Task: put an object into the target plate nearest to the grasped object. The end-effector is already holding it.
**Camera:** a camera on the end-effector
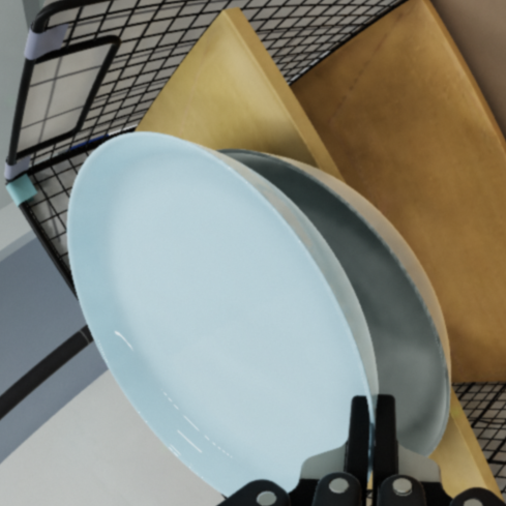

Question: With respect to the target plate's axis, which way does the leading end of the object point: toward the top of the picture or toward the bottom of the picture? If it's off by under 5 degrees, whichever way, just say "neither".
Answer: neither

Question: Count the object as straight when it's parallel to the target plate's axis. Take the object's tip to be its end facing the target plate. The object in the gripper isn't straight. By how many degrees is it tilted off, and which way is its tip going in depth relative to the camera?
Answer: 7.6°, tip away from the camera

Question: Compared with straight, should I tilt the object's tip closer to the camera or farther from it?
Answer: Closer to the camera.

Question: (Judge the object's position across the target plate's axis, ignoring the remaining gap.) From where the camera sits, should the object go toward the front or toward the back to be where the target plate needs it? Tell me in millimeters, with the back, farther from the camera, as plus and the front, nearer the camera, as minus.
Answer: +10 mm

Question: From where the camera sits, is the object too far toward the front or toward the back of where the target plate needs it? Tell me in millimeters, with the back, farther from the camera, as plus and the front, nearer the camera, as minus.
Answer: -10 mm

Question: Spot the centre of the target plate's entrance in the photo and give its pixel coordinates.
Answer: (280, 331)

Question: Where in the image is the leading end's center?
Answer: (223, 328)

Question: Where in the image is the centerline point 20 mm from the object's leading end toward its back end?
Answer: (189, 351)

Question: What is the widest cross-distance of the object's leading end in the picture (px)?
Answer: 360 px

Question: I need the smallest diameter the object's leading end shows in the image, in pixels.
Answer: 209 px

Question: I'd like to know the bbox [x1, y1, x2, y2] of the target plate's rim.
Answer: [162, 152, 445, 469]

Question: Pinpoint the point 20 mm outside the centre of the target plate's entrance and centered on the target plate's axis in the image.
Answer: (251, 355)

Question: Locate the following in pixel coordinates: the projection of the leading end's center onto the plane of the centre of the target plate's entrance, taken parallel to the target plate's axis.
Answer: (266, 296)

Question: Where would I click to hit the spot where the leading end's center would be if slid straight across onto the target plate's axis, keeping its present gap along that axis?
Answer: (240, 364)

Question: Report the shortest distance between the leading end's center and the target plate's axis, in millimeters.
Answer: 20 mm
